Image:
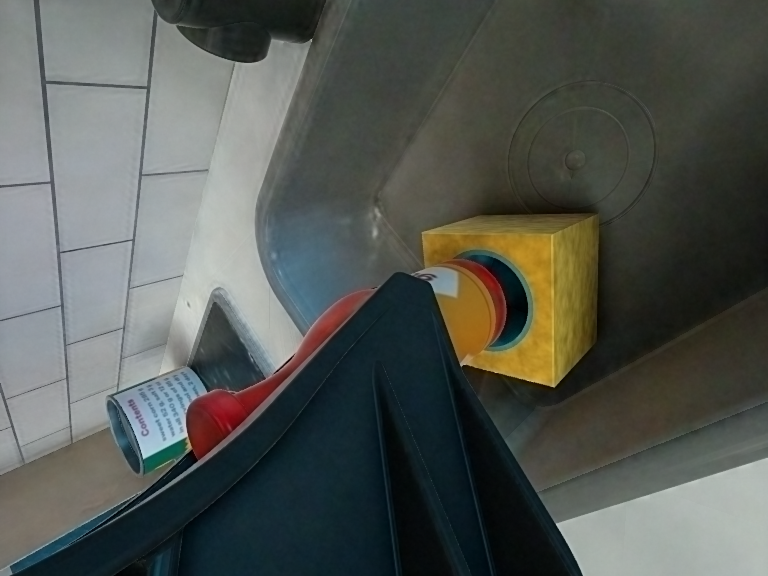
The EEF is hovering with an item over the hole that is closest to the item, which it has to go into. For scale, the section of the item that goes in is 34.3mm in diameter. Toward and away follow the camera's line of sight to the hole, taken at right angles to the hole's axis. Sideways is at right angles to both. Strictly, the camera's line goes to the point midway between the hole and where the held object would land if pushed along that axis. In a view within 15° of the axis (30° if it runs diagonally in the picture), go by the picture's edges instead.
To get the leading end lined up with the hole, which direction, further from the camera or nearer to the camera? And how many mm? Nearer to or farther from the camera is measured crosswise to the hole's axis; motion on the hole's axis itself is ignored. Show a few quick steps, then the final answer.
Leading end at [464, 303], hole at [482, 301]
Gap along the axis ≈ 7.4 mm
Pushed straight in, it lands at [474, 298]
Its miss has a component of 4.9 px further from the camera
Scale that way ≈ 2.22 px/mm
Offset = 4.9 / 2.22 = 2.2 mm
=> 2.2 mm nearer

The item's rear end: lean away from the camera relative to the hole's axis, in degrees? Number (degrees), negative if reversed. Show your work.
Leading end at [464, 303]
50 mm back along its center line: [377, 351]
If it were straight, that would be at [368, 355]
The difference has a component of 9.2 px nearer to the camera
At about 2.26 px/mm, that's 9.2 / 2.26 = 4.1 mm
Its rear end leans asin(4.1 / 50) = 5° that way, so its leading end points further from the camera
=> -5

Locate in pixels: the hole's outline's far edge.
[449, 319]

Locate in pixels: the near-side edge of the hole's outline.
[520, 280]

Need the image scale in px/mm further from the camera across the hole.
2.2

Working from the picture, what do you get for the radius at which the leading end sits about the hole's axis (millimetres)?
3.3
